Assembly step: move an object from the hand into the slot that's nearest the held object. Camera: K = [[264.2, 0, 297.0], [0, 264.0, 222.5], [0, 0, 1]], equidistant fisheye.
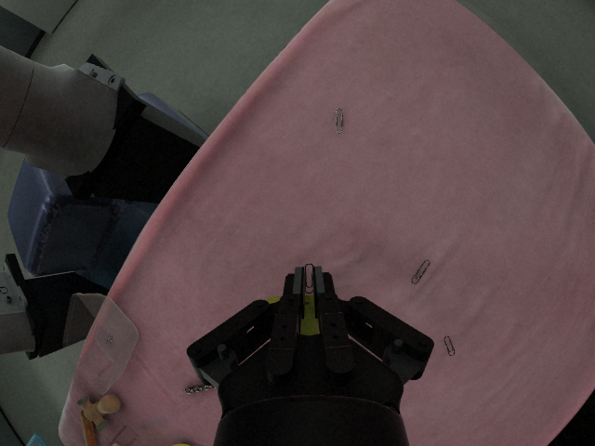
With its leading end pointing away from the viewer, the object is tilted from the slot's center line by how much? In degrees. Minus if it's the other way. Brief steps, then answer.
Leading end at (309, 293)
20 mm back along its center line: (308, 272)
If it were straight, that would be at (306, 272)
The difference has a component of 0.0 px toward the viewer
At about 0.69 px/mm, that's 0.0 / 0.69 = 0.0 mm
Its tail end leans asin(0.0 / 20) = 0° that way
=> 0
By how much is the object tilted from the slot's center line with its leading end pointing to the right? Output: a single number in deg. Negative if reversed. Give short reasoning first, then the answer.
Leading end at (309, 293)
20 mm back along its center line: (308, 272)
If it were straight, that would be at (306, 272)
The difference has a component of 2.1 px to the right
At about 1.3 px/mm, that's 2.1 / 1.3 = 1.6 mm
Its tail end leans asin(1.6 / 20) = 5° that way, so its leading end points to the left
=> -5
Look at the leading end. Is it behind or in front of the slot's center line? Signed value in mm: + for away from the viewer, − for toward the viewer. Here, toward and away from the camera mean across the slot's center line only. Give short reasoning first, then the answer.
Leading end at (309, 293), slot at (303, 303)
Gap along the axis ≈ 2.3 mm
Pushed straight in, it lands at (309, 295)
Its miss has a component of 6.7 px away from the viewer
Scale that way ≈ 0.76 px/mm
Offset = 6.7 / 0.76 = 8.8 mm
=> 8.8
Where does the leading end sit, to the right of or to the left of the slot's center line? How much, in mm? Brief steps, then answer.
Leading end at (309, 293), slot at (303, 303)
Gap along the axis ≈ 2.3 mm
Pushed straight in, it lands at (309, 295)
Its miss has a component of 7.2 px to the right
Scale that way ≈ 1.26 px/mm
Offset = 7.2 / 1.26 = 5.7 mm
=> 5.7 mm right
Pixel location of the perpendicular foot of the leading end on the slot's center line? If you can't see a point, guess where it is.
(303, 301)
